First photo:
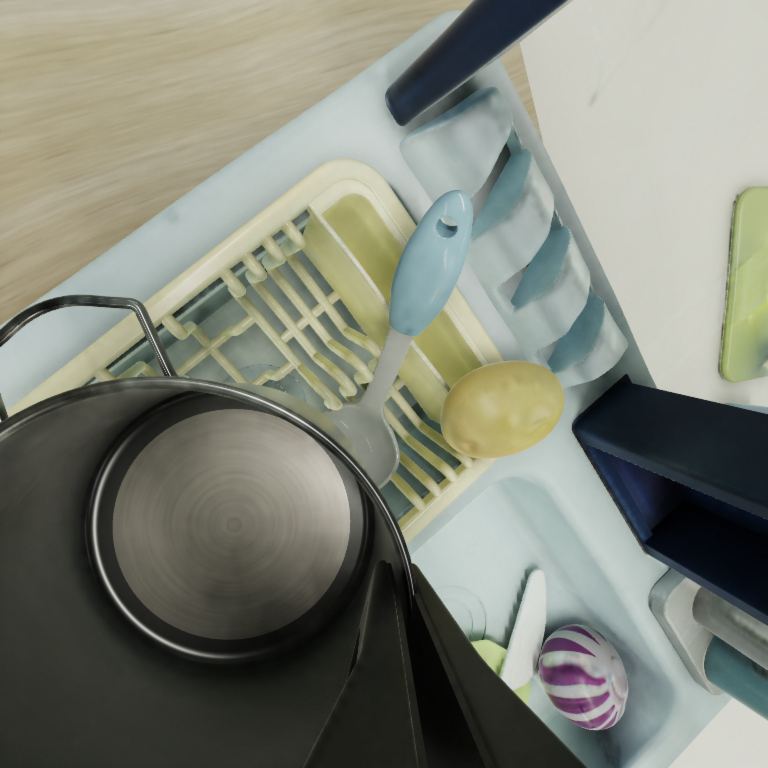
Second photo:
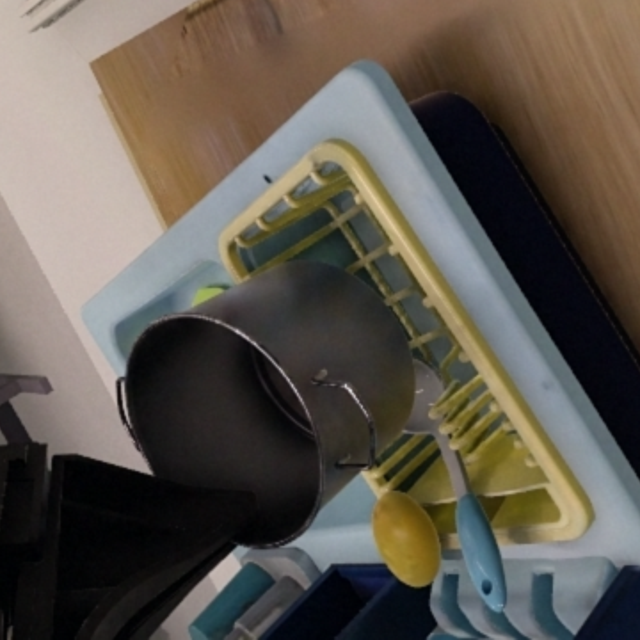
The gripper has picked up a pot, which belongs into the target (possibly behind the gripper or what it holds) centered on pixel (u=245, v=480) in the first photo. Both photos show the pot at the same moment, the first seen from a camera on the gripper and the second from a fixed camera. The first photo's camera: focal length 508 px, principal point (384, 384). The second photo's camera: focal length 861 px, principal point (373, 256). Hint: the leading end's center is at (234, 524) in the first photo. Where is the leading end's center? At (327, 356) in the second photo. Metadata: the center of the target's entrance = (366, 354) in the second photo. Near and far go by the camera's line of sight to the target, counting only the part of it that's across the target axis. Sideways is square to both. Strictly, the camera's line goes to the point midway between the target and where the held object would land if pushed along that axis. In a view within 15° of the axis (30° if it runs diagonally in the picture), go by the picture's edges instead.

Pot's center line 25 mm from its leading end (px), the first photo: (217, 550)
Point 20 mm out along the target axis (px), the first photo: (249, 504)
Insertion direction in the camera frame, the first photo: [-0.32, -0.19, 0.93]
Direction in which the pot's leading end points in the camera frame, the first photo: [-0.10, -0.01, 0.99]
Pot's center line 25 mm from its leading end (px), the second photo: (293, 380)
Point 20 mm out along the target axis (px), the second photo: (335, 378)
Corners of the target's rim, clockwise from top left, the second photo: (219, 249), (333, 152), (552, 485), (391, 510)
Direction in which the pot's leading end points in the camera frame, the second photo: [0.52, -0.30, 0.80]
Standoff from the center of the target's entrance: 15.2 mm
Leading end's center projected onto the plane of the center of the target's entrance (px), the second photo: (351, 339)
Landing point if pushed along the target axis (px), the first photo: (232, 504)
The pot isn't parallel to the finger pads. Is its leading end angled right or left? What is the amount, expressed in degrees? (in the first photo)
0.9° left
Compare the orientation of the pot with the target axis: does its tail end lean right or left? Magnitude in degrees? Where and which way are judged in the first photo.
11.5° left
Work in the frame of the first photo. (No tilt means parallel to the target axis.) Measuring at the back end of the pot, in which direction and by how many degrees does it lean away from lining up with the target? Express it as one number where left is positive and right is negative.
+11.5°
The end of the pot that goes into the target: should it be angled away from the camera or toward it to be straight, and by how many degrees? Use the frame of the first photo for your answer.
Toward the camera, 11.4°
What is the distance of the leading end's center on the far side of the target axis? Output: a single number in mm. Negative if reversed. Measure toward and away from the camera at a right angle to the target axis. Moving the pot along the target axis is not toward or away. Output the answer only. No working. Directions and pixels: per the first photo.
8.0
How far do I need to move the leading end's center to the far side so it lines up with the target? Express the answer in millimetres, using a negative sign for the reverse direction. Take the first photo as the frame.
-8.0
